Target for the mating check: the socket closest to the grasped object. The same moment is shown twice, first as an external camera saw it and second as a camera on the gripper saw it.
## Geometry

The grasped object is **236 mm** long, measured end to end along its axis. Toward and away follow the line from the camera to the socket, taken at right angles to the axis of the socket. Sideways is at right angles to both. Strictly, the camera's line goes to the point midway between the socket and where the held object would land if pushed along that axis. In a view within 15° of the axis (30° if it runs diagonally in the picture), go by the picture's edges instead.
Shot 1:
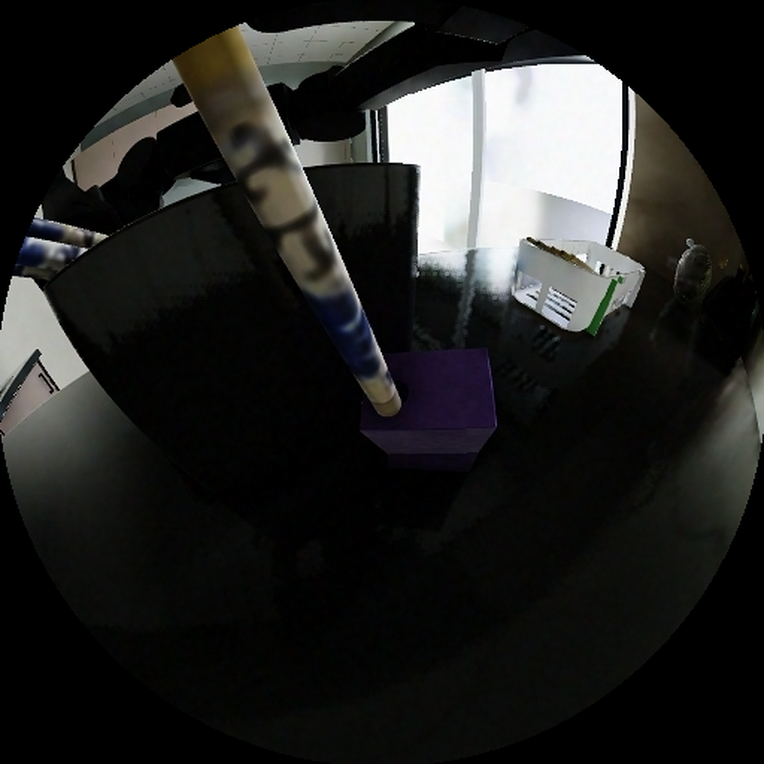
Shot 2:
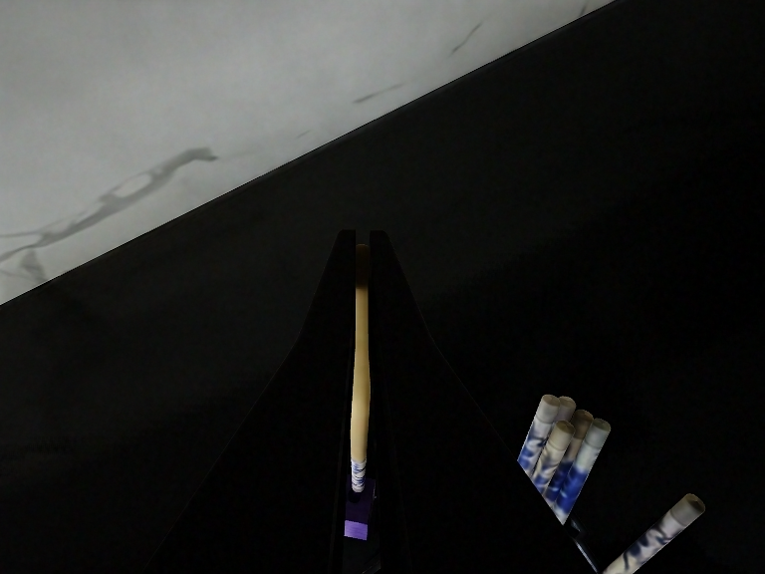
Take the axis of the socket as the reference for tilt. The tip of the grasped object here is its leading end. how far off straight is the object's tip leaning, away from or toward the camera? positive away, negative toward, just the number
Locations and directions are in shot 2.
+4.9°
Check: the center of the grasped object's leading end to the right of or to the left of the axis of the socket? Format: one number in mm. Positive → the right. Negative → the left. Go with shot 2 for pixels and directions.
2.6
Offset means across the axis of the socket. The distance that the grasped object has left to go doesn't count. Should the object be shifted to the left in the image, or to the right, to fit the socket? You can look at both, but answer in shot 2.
It should be shifted to the left.
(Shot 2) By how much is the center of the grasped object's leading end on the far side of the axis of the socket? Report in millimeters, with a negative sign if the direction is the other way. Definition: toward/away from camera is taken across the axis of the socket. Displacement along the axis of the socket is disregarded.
4.8
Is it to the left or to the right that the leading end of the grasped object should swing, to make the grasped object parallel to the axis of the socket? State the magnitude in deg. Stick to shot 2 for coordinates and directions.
right, 0.3°
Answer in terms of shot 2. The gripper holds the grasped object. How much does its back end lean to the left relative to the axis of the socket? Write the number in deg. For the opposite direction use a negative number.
-0.3
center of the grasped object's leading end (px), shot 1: (389,406)
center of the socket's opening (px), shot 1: (396,392)
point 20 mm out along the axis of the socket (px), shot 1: (381,359)
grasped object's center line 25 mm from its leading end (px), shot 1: (363,356)
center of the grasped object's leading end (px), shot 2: (358,486)
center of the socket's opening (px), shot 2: (354,496)
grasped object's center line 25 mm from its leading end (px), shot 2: (358,476)
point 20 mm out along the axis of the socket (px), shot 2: (353,486)
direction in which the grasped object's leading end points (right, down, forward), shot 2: [-0.04, 0.53, 0.85]
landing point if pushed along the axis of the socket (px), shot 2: (358,487)
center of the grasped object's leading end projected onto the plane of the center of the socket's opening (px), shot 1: (390,409)
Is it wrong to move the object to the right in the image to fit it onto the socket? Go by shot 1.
No
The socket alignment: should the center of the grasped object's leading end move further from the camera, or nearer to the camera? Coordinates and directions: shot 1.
further
